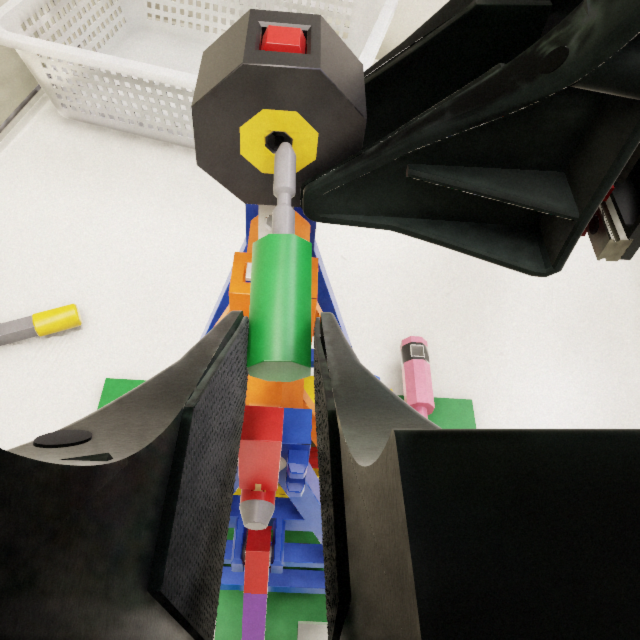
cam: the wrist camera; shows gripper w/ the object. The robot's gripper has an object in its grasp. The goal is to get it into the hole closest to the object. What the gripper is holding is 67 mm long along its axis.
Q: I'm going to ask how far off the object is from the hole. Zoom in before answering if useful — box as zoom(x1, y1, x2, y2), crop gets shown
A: zoom(200, 80, 360, 240)
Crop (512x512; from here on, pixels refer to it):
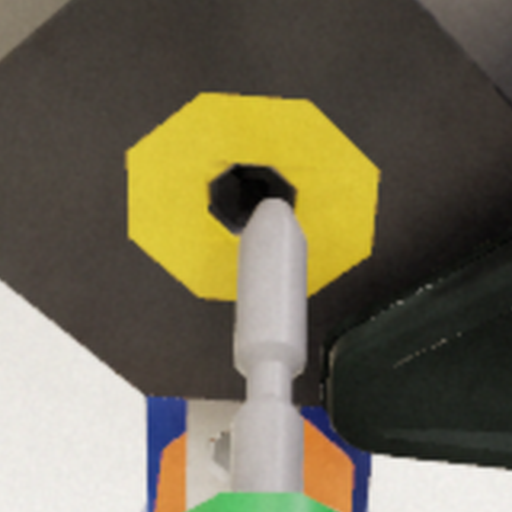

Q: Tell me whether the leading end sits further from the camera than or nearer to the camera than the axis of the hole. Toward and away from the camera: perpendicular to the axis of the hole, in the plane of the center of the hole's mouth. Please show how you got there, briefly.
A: Leading end at (274, 207), hole at (252, 203)
Gap along the axis ≈ 3.2 mm
Pushed straight in, it lands at (275, 184)
Its miss has a component of 20.5 px nearer to the camera
Scale that way ≈ 9.34 px/mm
Offset = 20.5 / 9.34 = 2.2 mm
Answer: Nearer

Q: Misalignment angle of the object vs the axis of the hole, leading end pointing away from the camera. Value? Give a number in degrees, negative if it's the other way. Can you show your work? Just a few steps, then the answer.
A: Leading end at (274, 207)
30 mm back along its center line: (265, 503)
If it were straight, that would be at (262, 448)
The difference has a component of 62.3 px further from the camera
At about 8.97 px/mm, that's 62.3 / 8.97 = 6.9 mm
Its back end leans asin(6.9 / 30) = 13° that way, so its leading end points nearer to the camera
Answer: -13

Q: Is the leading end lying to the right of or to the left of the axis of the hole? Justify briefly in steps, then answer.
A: Leading end at (274, 207), hole at (252, 203)
Gap along the axis ≈ 3.2 mm
Pushed straight in, it lands at (275, 184)
Its miss has a component of 22.0 px to the right
Scale that way ≈ 11.29 px/mm
Offset = 22.0 / 11.29 = 1.9 mm
Answer: Right

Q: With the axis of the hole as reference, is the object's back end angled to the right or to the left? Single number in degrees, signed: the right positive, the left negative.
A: +1

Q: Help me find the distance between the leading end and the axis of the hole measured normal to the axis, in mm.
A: 2.9 mm
